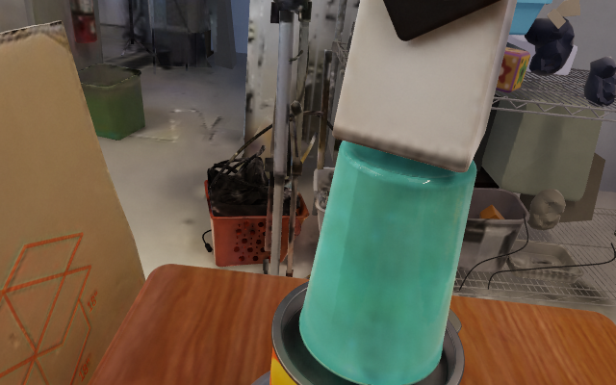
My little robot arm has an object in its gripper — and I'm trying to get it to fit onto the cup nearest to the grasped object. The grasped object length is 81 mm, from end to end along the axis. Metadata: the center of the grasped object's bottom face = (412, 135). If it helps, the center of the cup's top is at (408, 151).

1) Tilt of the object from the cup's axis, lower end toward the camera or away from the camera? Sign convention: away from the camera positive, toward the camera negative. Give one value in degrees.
1
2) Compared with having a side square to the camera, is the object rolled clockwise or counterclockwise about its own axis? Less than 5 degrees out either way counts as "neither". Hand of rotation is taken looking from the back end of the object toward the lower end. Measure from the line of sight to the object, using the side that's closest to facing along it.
Clockwise
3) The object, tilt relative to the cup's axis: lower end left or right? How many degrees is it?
Left, 1 degree
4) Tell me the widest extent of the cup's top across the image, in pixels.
138 px
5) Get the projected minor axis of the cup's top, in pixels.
48 px
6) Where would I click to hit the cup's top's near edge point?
(402, 178)
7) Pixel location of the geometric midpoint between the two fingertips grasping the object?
(400, 8)
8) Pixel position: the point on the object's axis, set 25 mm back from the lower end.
(433, 42)
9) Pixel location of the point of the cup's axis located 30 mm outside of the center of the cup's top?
(431, 40)
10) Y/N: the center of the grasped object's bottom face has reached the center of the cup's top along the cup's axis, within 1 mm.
No
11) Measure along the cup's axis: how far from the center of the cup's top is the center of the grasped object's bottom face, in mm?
5 mm
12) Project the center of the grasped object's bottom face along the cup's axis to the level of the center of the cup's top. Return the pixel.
(408, 150)
